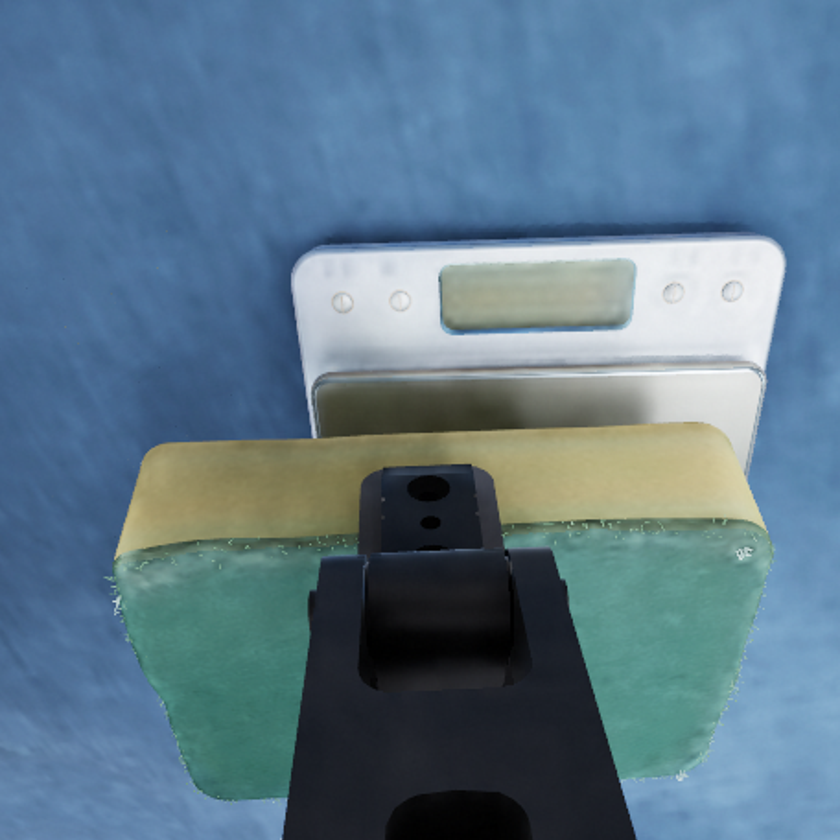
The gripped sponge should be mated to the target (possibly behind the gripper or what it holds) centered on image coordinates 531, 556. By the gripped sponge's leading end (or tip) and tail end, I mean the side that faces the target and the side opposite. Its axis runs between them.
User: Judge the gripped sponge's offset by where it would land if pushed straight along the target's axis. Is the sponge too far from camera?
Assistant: No

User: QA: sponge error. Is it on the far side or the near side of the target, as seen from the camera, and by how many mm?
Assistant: Near side, 18 mm

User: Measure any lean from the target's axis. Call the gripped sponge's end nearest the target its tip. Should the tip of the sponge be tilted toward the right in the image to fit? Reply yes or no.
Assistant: yes

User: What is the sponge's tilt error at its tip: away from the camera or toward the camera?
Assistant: The tip is off by 6° toward the camera.

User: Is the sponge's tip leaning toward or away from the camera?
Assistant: It's leaning toward the camera.

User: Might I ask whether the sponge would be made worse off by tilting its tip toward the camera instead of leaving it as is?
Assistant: Yes

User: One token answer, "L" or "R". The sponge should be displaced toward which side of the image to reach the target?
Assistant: R

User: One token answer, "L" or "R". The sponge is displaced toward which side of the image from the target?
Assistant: L

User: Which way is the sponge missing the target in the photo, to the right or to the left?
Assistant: It's missing it to the left.
